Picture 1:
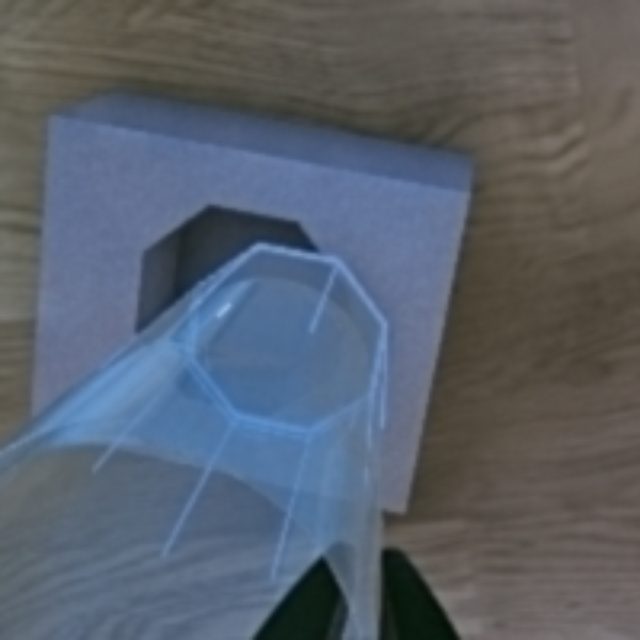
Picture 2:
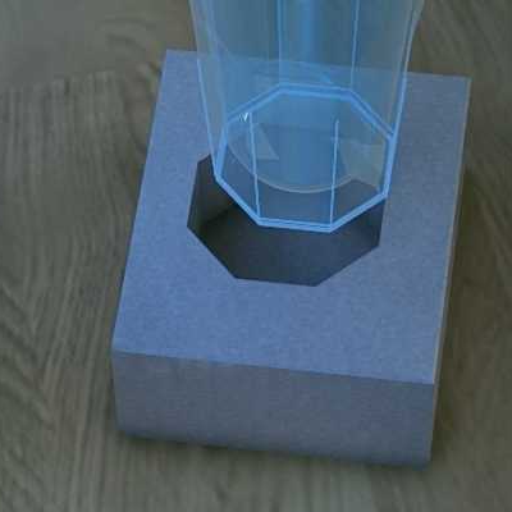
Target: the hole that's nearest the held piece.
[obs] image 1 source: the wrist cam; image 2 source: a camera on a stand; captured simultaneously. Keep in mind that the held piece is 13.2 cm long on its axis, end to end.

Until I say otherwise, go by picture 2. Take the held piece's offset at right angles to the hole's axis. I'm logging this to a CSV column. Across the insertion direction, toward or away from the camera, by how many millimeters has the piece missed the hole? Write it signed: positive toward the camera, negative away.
-15.1
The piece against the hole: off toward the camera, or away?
away
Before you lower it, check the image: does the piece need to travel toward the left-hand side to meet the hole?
Yes
